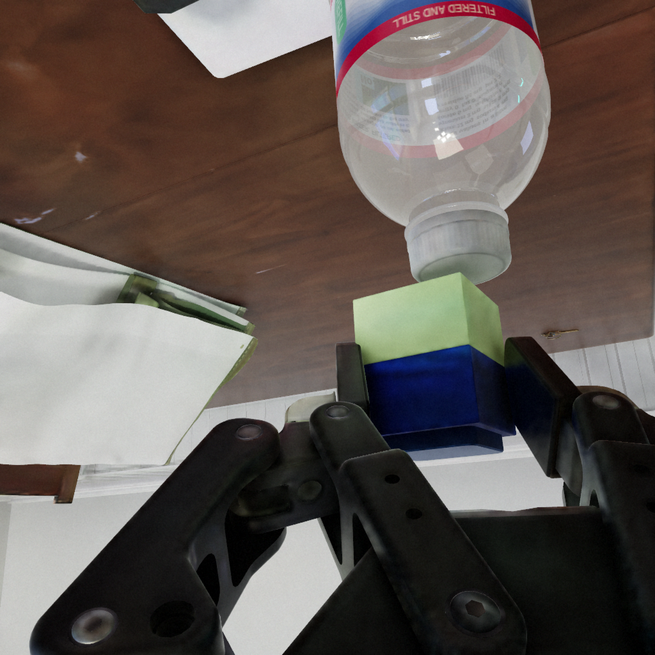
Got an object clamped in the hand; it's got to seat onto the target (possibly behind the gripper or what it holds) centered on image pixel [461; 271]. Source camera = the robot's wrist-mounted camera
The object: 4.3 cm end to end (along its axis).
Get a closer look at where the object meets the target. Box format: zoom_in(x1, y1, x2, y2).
zoom_in(280, 200, 600, 520)
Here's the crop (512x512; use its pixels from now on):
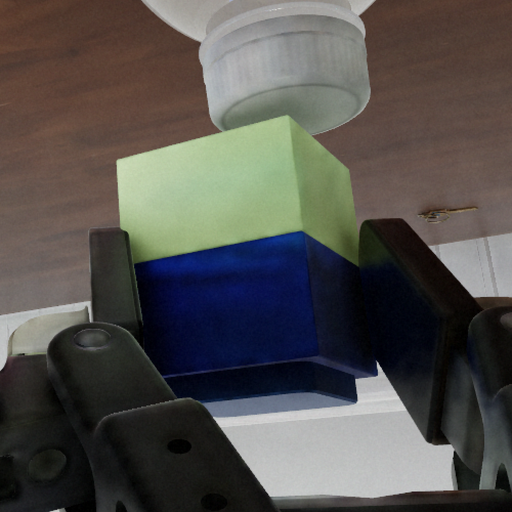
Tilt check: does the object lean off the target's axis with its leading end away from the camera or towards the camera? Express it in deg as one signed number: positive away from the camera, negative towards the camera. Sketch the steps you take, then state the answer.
If it were straight, the object would be seen about 70° from end-on
It's seen about 70° from end-on
Its rear end leans 70 - 70 = 0°
=> 0
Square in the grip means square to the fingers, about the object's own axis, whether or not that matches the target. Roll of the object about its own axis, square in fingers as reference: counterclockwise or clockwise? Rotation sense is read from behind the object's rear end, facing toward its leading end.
counterclockwise
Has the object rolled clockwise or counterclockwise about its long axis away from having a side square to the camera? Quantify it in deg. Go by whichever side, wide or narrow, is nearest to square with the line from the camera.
counterclockwise, 21°
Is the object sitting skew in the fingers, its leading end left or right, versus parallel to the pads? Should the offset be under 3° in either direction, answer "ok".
ok
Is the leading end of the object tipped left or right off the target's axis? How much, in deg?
right, 1°
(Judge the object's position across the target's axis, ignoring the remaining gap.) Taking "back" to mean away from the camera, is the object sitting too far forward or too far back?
too far back
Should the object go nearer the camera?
Yes
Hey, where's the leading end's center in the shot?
[235, 164]
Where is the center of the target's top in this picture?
[290, 114]
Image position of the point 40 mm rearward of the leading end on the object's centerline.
[258, 387]
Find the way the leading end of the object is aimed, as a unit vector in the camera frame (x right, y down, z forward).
[-0.04, -0.95, 0.32]
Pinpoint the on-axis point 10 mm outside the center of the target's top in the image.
[297, 167]
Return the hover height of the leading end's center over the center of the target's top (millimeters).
6.0 mm
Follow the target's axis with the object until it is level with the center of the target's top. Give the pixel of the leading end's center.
[232, 133]
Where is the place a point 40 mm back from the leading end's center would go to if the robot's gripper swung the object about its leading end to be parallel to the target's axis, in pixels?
[260, 387]
